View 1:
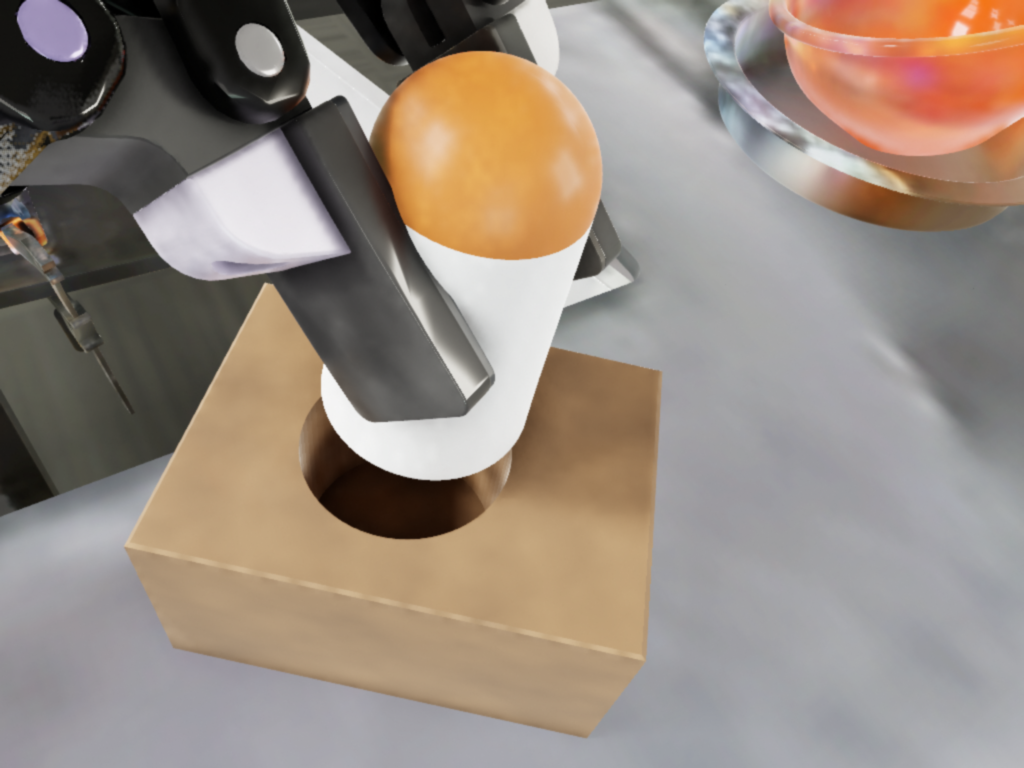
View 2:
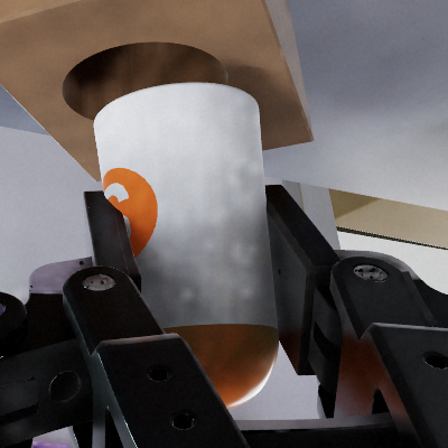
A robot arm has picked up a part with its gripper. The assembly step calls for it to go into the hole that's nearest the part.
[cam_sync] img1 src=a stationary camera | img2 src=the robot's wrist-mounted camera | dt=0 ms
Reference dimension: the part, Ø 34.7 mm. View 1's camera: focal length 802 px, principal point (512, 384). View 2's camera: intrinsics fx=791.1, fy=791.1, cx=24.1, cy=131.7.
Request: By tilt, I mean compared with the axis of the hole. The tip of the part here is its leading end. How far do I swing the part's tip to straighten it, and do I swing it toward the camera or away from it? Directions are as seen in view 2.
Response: 6°, away from the camera

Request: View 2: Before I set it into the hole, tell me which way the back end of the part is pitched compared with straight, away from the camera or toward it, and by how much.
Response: Away from the camera by 6°

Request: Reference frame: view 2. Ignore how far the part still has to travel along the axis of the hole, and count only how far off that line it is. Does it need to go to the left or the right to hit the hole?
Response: left

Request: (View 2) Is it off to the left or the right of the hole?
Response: right
